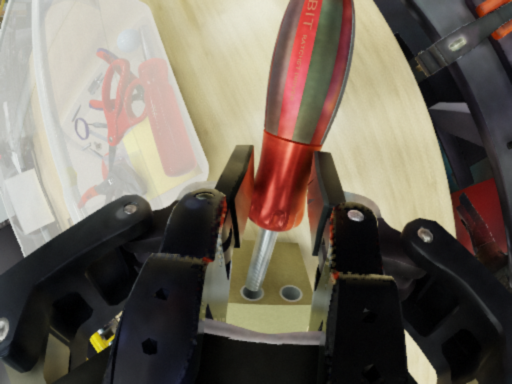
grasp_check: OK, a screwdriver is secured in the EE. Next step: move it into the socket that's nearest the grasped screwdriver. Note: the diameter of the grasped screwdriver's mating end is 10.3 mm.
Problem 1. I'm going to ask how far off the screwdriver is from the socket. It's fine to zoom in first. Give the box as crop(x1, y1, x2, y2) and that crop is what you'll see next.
crop(220, 240, 320, 340)
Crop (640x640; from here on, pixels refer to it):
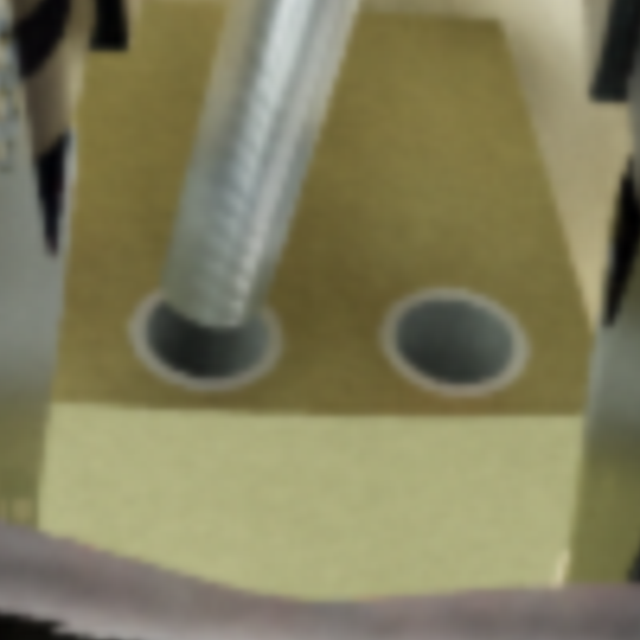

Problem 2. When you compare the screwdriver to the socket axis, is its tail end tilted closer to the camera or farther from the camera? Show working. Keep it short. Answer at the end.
If it were straight, the screwdriver would be seen about 45° from end-on
It's seen about 43° from end-on
Its tail end leans 45 - 43 = 2° closer to the camera, so its leading end points farther from the camera
Answer: Closer

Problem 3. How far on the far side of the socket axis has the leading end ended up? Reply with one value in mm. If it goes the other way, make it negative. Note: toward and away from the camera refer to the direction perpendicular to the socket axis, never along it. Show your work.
Leading end at (212, 291), socket at (206, 333)
Gap along the axis ≈ 7.7 mm
Pushed straight in, it lands at (205, 345)
Its miss has a component of 11.8 px closer to the camera
Scale that way ≈ 7.15 px/mm
Offset = 11.8 / 7.15 = 1.7 mm
Answer: -1.7

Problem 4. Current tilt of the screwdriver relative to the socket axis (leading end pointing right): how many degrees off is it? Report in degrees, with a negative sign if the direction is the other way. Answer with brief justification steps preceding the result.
Leading end at (212, 291)
30 mm back along its center line: (278, 56)
If it were straight, that would be at (243, 41)
The difference has a component of 36.3 px right
At about 11.9 px/mm, that's 36.3 / 11.9 = 3.1 mm
Its tail end leans asin(3.1 / 30) = 6° that way, so its leading end points left
Answer: -6

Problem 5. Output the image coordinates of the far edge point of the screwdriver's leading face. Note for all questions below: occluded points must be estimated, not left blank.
(217, 253)

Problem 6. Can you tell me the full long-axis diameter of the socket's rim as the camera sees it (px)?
125 px

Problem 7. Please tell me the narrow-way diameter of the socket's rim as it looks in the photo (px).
88 px

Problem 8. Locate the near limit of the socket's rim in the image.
(201, 378)

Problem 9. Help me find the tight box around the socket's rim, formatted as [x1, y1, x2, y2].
[144, 290, 268, 379]

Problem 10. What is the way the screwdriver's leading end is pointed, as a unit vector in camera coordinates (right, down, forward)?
[-0.19, 0.88, 0.43]
